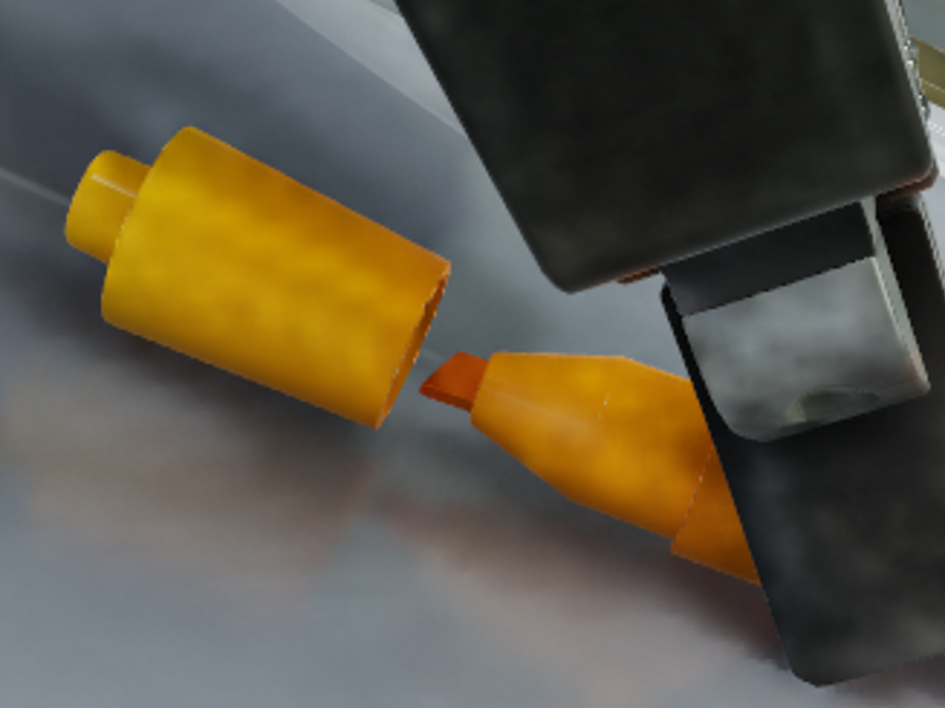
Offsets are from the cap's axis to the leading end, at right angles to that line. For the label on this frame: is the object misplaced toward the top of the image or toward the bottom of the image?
Bottom

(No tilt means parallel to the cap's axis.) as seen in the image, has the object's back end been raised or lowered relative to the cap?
it's been raised.

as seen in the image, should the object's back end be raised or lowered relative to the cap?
it should be lowered.

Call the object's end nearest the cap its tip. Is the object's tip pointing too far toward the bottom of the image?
Yes
